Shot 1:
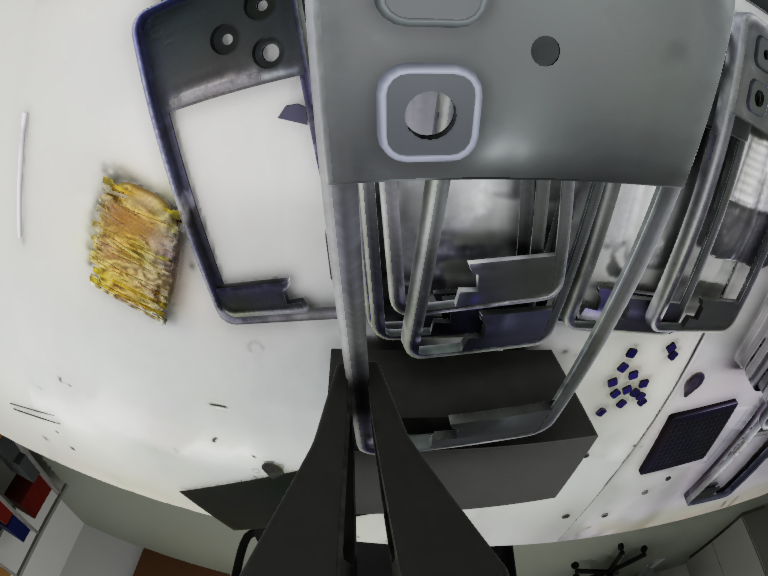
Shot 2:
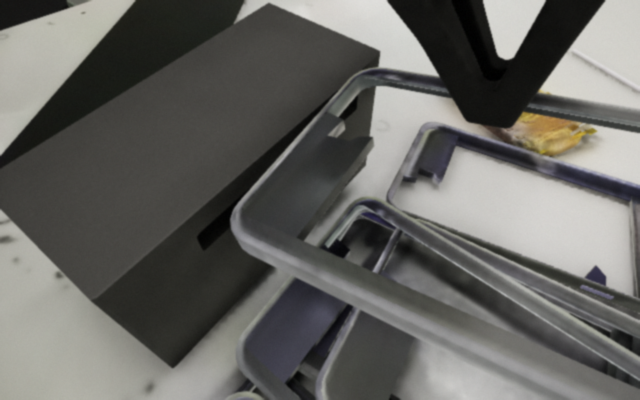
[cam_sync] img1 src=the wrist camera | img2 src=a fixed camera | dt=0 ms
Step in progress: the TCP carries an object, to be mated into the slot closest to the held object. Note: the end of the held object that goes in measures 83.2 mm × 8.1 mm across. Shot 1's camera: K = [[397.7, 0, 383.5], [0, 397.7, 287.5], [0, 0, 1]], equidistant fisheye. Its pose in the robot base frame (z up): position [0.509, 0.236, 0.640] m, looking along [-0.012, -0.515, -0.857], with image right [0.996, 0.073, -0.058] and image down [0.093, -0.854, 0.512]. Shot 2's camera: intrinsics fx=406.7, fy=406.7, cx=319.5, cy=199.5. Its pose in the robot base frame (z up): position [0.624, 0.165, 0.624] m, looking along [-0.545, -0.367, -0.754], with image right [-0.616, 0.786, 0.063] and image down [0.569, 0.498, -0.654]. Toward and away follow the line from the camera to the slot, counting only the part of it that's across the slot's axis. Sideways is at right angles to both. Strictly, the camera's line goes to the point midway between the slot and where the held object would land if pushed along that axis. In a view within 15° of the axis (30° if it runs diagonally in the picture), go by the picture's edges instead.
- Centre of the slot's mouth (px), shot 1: (453, 424)
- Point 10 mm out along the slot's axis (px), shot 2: (310, 175)
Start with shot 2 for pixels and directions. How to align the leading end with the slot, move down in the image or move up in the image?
Down
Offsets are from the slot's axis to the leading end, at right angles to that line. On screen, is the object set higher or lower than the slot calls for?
higher
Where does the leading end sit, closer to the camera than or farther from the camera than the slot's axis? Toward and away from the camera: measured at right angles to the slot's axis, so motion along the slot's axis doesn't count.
Closer
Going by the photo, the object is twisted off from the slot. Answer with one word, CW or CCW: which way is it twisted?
CCW
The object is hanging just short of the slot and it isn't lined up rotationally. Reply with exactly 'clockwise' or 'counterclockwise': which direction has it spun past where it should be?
counterclockwise
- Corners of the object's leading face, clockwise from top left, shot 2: (355, 69), (358, 88), (235, 230), (225, 213)
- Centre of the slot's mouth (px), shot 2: (289, 162)
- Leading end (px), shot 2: (302, 141)
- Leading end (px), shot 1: (456, 439)
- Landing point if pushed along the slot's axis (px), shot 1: (453, 446)
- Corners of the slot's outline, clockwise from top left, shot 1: (359, 417), (533, 412), (539, 427), (359, 434)
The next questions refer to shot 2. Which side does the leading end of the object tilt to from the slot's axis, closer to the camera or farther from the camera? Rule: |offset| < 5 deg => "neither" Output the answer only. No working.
Farther
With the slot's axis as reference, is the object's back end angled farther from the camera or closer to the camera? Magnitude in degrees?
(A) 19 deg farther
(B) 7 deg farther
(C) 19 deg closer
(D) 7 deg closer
D
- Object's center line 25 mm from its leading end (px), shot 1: (465, 411)
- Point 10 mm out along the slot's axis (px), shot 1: (457, 410)
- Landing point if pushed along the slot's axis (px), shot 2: (290, 134)
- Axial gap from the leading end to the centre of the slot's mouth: 5 mm
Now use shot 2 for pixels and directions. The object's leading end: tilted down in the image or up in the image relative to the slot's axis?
Down
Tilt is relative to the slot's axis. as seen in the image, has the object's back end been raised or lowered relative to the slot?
it's been raised.
